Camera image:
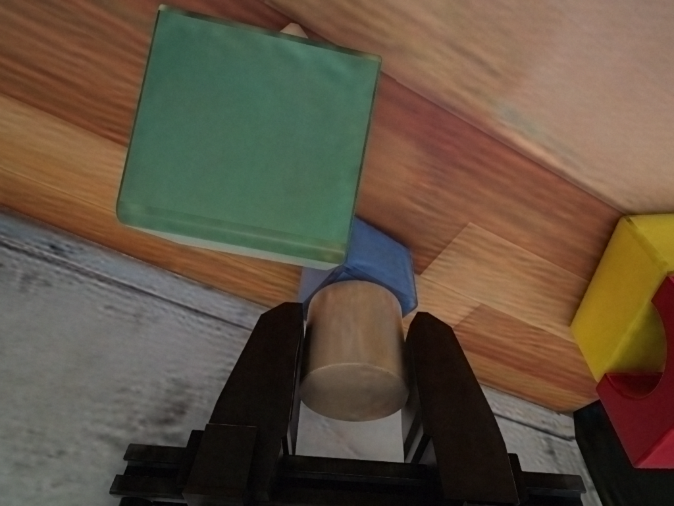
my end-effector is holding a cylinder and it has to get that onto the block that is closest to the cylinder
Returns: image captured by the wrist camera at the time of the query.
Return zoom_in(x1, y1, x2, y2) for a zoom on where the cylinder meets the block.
zoom_in(230, 230, 450, 450)
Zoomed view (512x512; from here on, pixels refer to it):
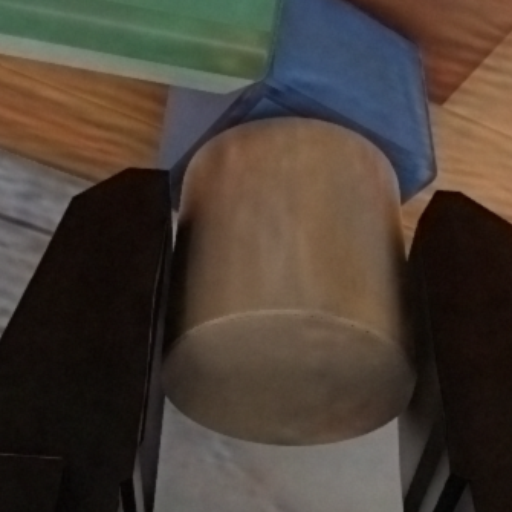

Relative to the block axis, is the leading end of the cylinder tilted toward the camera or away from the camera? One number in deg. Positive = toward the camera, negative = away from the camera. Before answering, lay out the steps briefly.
If it were straight, the cylinder would be seen about 49° from end-on
It's seen about 49° from end-on
Its tail end leans 49 - 49 = 0°
=> 0

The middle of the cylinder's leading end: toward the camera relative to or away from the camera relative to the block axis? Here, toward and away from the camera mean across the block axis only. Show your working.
Leading end at (290, 190), block at (291, 191)
Gap along the axis ≈ 1.9 mm
Pushed straight on, it lands at (290, 179)
Its miss has a component of 11.2 px toward the camera
Scale that way ≈ 4.77 px/mm
Offset = 11.2 / 4.77 = 2.3 mm
=> Toward

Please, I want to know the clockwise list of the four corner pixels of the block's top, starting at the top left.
(258, 83), (442, 177), (317, 278), (148, 203)

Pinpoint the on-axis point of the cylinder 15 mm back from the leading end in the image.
(288, 283)

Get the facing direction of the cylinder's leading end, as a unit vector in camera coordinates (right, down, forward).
[0.05, -0.66, 0.75]

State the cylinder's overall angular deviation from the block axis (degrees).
0
